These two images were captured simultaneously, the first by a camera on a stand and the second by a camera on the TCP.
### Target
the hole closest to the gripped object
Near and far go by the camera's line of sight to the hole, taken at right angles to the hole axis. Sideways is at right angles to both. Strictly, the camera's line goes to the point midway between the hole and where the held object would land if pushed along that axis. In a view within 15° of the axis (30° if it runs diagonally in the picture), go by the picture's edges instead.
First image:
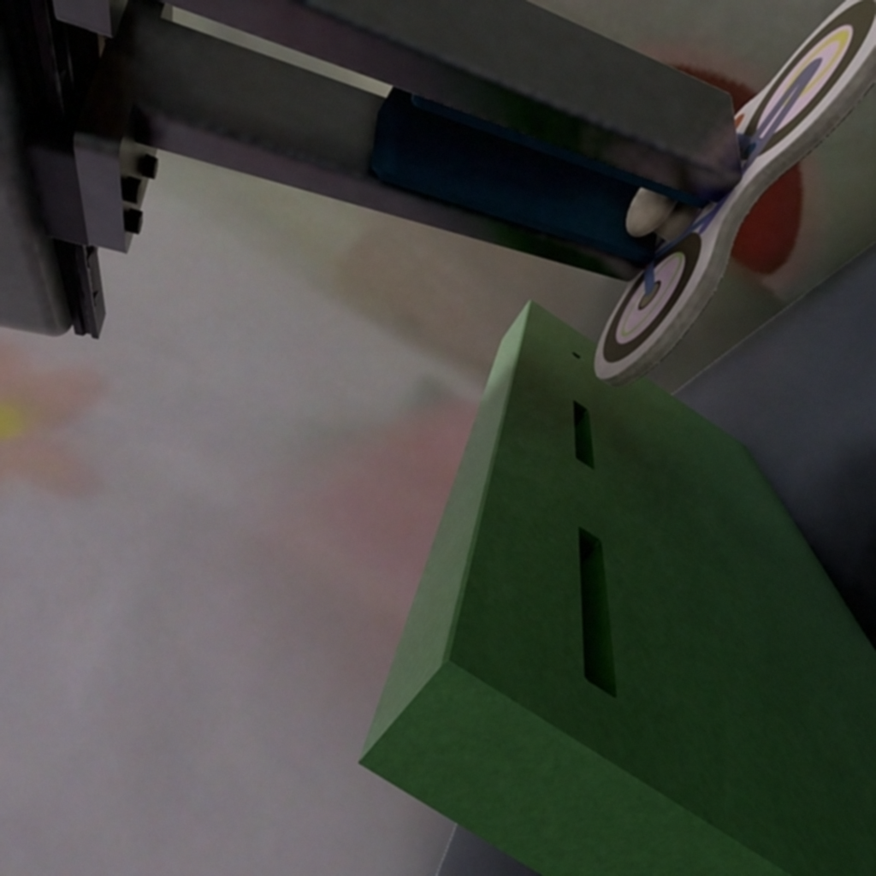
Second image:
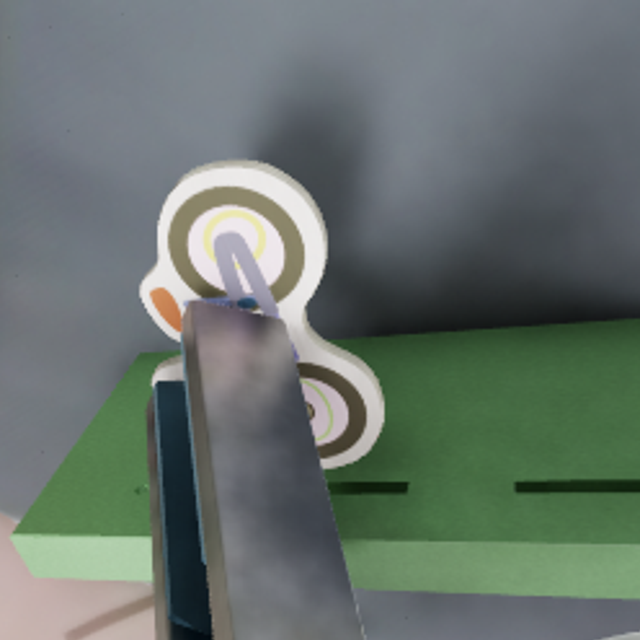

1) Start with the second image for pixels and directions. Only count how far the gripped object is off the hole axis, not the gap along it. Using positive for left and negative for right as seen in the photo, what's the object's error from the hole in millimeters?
+1.6 mm
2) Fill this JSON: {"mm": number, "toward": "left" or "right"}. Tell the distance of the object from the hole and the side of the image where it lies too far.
{"mm": 1.6, "toward": "left"}
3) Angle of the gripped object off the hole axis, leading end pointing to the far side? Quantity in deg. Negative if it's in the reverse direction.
0
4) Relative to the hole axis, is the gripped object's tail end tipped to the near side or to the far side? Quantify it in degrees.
0°
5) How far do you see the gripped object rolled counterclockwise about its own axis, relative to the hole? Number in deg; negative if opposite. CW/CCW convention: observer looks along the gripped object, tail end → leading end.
6
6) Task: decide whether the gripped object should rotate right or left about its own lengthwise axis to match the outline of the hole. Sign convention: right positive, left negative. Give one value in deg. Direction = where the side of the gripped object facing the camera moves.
-6
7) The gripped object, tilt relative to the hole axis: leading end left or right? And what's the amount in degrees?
right, 1°
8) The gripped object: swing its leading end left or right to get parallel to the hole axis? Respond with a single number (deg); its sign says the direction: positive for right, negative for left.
-1
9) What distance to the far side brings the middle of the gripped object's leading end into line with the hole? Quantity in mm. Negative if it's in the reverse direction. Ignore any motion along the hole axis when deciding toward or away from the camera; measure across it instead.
3.2
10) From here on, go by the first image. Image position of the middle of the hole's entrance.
(583, 431)
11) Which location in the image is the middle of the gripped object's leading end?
(601, 378)
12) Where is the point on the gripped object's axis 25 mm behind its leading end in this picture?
(692, 259)
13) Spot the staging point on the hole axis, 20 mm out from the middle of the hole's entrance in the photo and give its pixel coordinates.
(652, 346)
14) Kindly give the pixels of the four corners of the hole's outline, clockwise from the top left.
(573, 399), (588, 410), (594, 470), (575, 458)
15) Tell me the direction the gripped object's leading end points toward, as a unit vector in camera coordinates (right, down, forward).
[-0.51, 0.76, 0.39]
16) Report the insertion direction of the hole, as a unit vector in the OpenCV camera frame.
[-0.52, 0.75, 0.40]
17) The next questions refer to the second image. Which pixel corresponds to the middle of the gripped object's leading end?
(329, 464)
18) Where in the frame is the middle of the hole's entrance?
(343, 488)
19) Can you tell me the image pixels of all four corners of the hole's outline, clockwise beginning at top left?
(284, 482), (409, 481), (406, 493), (280, 494)
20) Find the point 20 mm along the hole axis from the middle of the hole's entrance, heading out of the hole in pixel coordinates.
(323, 419)
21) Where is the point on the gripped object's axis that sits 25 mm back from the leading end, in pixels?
(298, 372)
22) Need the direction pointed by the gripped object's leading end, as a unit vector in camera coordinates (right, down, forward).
[0.26, 0.79, 0.56]
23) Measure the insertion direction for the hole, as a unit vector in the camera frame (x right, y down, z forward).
[0.24, 0.80, 0.56]
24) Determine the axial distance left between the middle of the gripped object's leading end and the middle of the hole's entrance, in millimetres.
10.3 mm
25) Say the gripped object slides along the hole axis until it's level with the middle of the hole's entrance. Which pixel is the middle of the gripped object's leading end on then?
(339, 498)
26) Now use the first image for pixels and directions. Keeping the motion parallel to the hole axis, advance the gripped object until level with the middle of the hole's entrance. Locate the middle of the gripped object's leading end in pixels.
(567, 421)
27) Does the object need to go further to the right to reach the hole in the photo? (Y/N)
Y
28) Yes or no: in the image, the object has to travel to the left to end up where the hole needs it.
No
